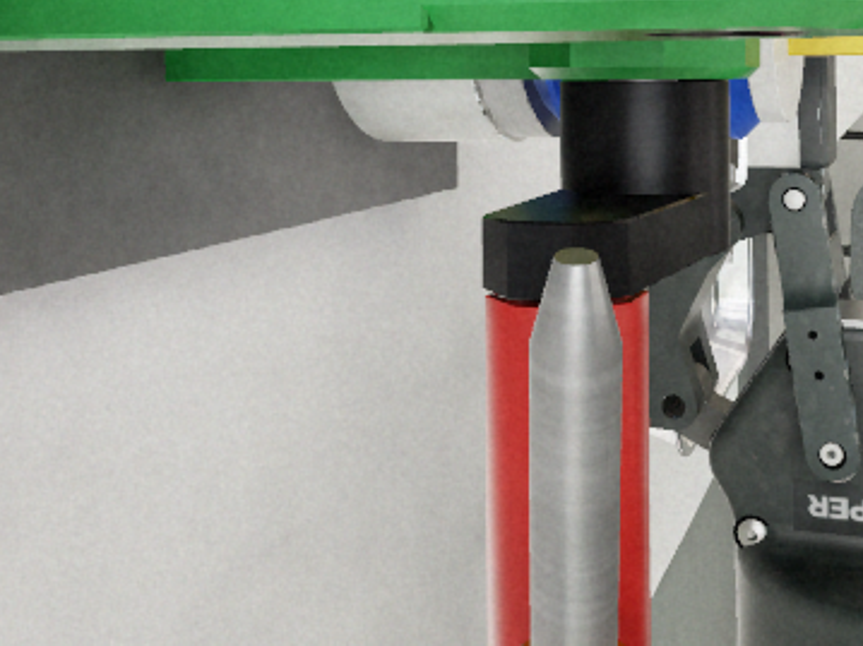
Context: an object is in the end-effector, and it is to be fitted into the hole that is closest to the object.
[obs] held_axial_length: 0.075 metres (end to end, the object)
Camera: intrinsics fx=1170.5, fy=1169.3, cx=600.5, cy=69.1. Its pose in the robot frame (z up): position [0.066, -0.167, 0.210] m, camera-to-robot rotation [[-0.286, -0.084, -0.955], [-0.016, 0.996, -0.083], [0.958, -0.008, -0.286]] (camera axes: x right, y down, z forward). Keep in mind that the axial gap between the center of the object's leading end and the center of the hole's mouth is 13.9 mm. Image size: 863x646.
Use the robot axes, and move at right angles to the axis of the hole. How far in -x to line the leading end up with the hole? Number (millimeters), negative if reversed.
3
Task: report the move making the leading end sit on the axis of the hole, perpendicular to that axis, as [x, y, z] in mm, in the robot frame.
[-2.6, -0.2, 9.2]
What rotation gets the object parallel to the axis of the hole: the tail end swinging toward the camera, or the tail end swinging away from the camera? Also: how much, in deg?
Toward, 15°
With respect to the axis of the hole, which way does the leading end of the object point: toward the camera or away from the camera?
Toward
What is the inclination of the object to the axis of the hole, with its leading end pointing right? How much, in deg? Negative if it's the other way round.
1
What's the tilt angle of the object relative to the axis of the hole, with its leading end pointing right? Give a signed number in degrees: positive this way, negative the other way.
1
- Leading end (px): (576, 256)
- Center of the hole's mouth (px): (727, 33)
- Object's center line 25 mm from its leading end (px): (574, 598)
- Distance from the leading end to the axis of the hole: 10 mm
